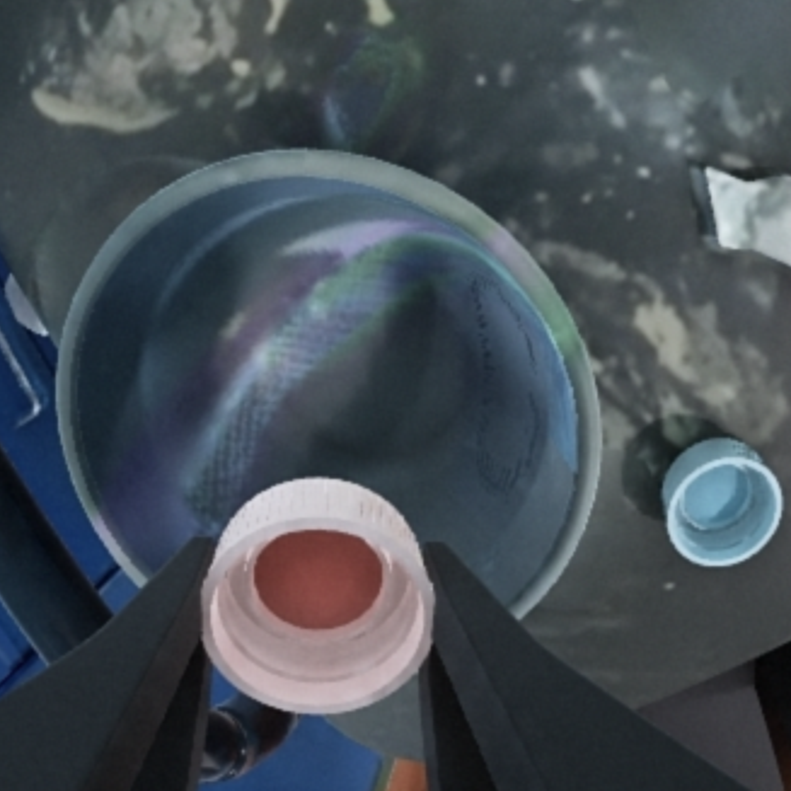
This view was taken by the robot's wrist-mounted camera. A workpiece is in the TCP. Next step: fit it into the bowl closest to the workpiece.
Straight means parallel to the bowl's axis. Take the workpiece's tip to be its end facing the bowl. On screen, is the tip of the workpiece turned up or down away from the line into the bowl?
down
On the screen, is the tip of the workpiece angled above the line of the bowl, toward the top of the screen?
No
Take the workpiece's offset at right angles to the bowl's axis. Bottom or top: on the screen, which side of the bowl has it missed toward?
bottom
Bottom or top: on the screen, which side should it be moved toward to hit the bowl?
top
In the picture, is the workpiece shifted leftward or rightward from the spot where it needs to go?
It's shifted rightward.
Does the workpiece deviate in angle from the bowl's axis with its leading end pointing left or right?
Left
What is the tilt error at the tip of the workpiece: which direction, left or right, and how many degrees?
Left, 15.5°
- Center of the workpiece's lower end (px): (318, 567)
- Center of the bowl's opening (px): (299, 451)
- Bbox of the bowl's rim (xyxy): [68, 172, 578, 670]
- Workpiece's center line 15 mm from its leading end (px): (317, 619)
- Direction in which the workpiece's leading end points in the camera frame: [0.01, -0.16, 0.99]
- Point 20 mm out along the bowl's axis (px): (262, 496)
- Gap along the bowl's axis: 31.2 mm
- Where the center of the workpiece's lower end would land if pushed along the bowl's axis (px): (364, 482)
